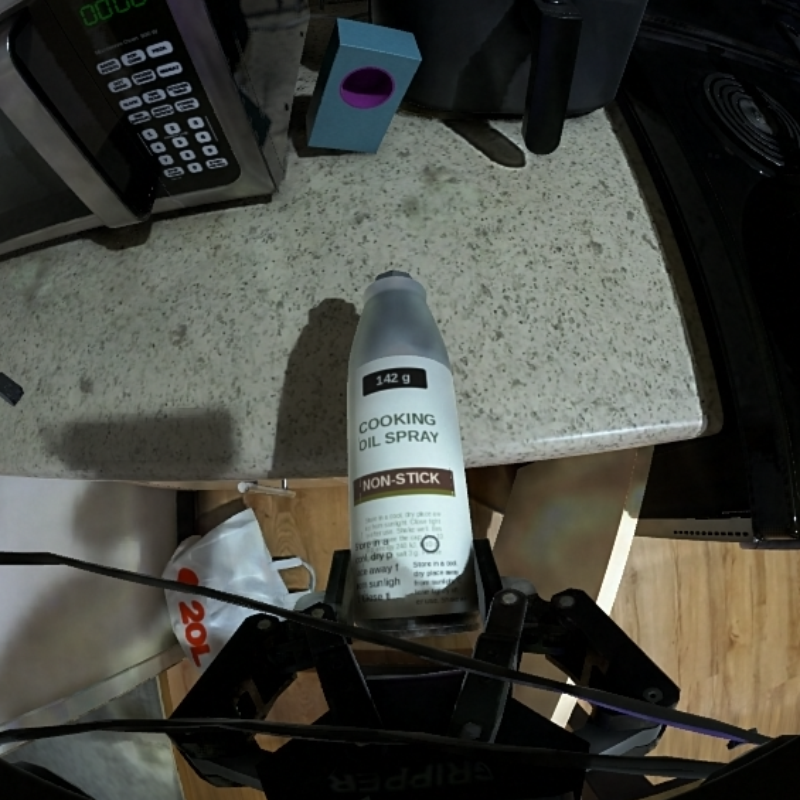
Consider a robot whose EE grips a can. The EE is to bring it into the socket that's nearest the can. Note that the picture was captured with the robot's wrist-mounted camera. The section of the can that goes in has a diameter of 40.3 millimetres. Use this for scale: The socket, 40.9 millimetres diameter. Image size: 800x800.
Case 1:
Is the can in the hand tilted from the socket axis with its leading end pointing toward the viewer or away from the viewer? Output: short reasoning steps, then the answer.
If it were straight, the can would be seen about 62° from end-on
It's seen about 48° from end-on
Its tail end leans 62 - 48 = 14° toward the viewer, so its leading end points away from the viewer
Answer: away
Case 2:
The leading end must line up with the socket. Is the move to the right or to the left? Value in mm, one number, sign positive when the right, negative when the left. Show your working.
Leading end at [393, 284], socket at [367, 88]
Gap along the axis ≈ 186.1 mm
Pushed straight in, it lands at [361, 87]
Its miss has a component of 5.4 px to the left
Scale that way ≈ 1.26 px/mm
Offset = 5.4 / 1.26 = 4.3 mm
Answer: 4.3
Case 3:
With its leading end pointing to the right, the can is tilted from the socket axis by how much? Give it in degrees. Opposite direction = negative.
4
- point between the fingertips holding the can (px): [412, 559]
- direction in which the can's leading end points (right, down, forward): [-0.08, -0.85, 0.52]
